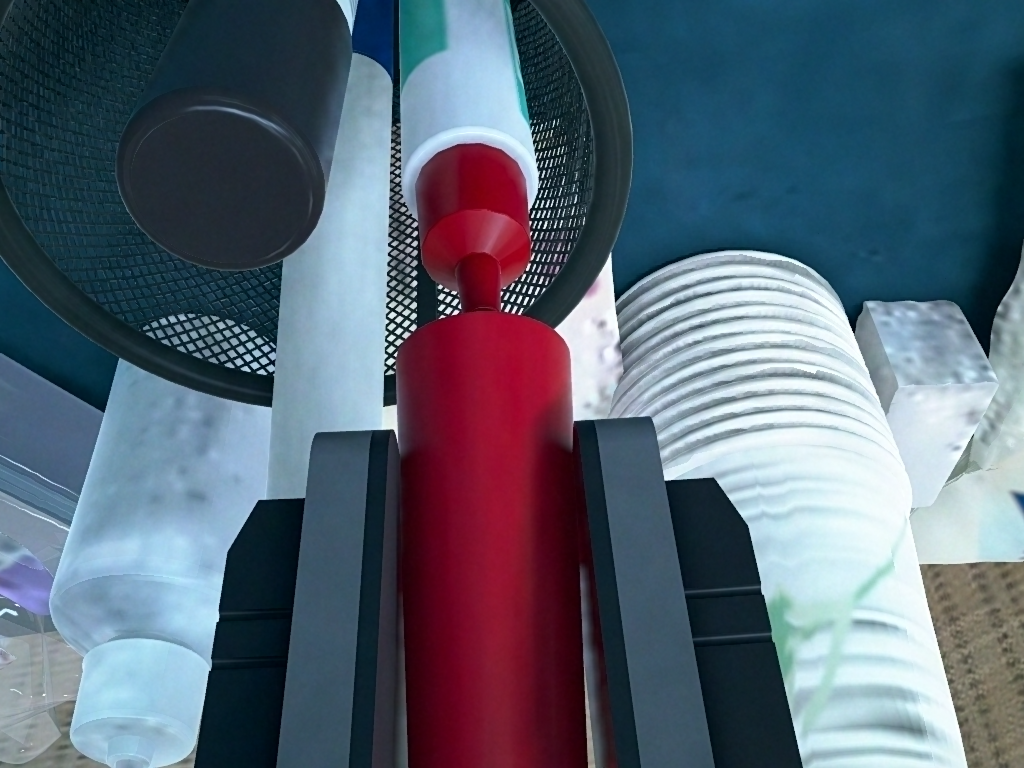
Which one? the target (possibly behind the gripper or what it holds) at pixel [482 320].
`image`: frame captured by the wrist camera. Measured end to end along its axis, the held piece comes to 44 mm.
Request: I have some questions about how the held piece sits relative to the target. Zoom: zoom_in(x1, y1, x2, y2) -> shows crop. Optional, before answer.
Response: zoom_in(230, 100, 700, 570)
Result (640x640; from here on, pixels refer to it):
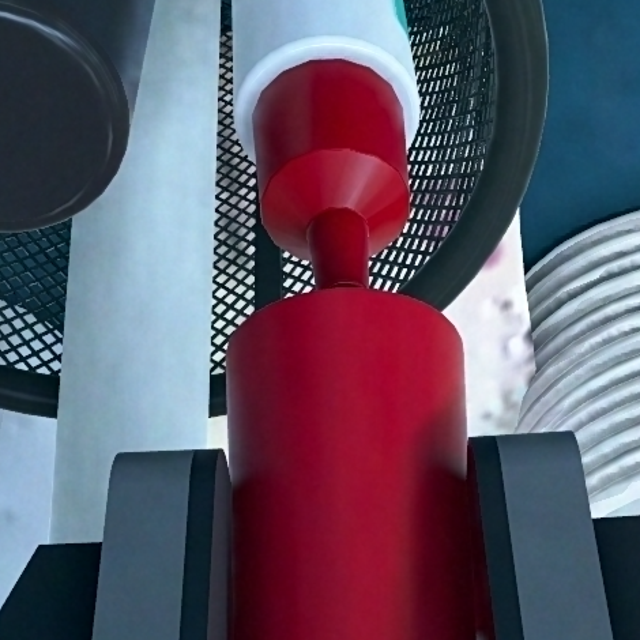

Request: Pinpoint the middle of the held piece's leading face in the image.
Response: (344,354)

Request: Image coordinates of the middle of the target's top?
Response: (343,300)

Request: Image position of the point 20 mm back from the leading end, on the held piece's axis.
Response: (354,606)

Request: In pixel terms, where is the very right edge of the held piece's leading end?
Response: (463,350)

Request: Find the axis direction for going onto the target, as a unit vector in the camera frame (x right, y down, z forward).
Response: [-0.04, -0.73, 0.69]

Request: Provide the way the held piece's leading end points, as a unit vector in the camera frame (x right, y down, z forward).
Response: [-0.04, -0.85, 0.52]

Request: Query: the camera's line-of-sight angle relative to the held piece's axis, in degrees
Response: 57 degrees

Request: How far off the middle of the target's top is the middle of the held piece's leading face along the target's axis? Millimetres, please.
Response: 5.7 mm

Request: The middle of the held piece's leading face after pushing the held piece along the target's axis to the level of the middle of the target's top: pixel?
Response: (342,302)

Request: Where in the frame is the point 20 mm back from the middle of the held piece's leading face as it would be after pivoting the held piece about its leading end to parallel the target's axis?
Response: (352,575)

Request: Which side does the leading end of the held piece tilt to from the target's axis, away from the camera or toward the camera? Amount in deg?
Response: toward, 12 degrees

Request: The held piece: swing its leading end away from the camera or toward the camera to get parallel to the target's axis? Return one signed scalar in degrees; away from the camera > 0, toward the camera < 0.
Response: 12

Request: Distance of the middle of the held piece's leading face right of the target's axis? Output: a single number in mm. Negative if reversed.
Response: 0.0

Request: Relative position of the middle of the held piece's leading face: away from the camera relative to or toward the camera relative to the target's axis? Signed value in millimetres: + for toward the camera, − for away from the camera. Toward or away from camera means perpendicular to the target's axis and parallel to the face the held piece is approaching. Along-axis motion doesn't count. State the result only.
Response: -0.1
